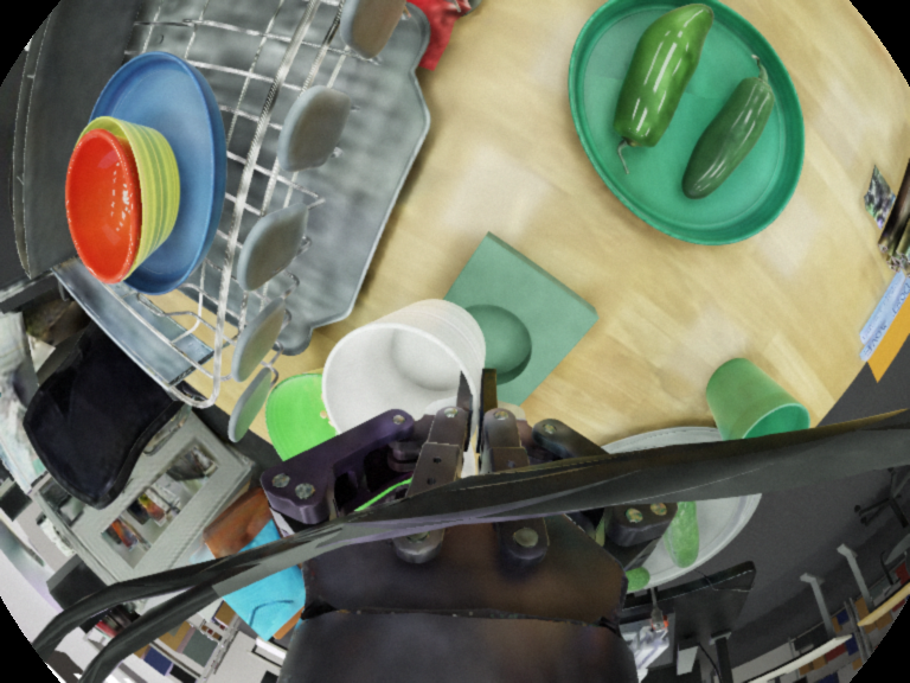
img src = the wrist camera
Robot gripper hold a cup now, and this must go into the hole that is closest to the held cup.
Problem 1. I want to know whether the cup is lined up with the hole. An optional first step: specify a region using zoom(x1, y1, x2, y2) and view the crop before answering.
zoom(270, 140, 620, 490)
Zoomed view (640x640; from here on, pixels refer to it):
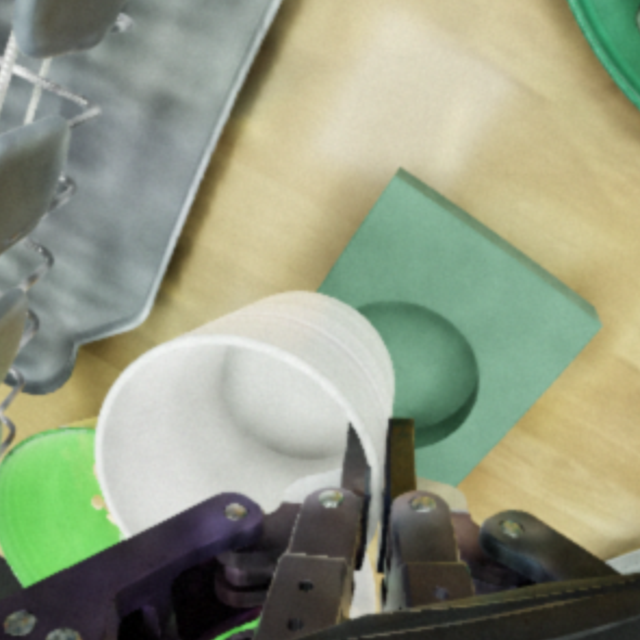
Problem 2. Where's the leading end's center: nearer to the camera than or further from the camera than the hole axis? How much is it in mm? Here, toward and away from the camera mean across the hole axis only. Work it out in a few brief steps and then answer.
Leading end at [303, 380], hole at [395, 379]
Gap along the axis ≈ 35.9 mm
Pushed straight in, it lands at [325, 339]
Its miss has a component of 11.9 px nearer to the camera
Scale that way ≈ 2.21 px/mm
Offset = 11.9 / 2.21 = 5.4 mm
Answer: 5.4 mm nearer
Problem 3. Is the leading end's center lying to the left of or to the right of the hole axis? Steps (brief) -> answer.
Leading end at [303, 380], hole at [395, 379]
Gap along the axis ≈ 35.9 mm
Pushed straight in, it lands at [325, 339]
Its miss has a component of 79.8 px to the left
Scale that way ≈ 2.49 px/mm
Offset = 79.8 / 2.49 = 32.0 mm
Answer: Left
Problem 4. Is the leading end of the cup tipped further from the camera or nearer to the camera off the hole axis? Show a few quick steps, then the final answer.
Leading end at [303, 380]
50 mm back along its center line: [266, 433]
If it were straight, that would be at [262, 458]
The difference has a component of 23.4 px nearer to the camera
At about 2.78 px/mm, that's 23.4 / 2.78 = 8.4 mm
Its rear end leans asin(8.4 / 50) = 10° that way, so its leading end points further from the camera
Answer: Further
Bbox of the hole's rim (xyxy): [313, 301, 478, 449]
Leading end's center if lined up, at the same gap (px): [383, 425]
